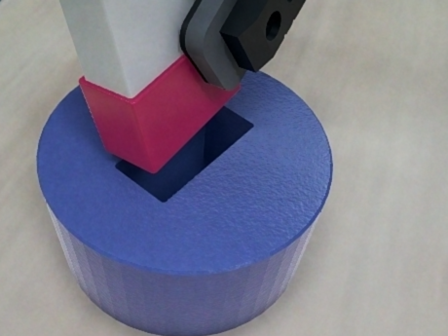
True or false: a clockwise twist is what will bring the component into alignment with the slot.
True
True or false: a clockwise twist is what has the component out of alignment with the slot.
False
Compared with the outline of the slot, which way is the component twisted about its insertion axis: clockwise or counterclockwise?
It's twisted counterclockwise.
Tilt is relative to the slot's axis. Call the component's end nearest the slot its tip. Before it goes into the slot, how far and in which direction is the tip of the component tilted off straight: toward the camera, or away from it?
3° toward the camera
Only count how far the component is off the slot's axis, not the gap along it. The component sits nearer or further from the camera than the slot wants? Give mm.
Further, 3 mm.
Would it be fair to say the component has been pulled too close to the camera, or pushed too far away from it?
pushed
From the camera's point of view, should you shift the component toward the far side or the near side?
The near side
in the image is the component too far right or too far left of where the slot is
too far left
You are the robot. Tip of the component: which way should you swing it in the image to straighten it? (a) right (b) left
b
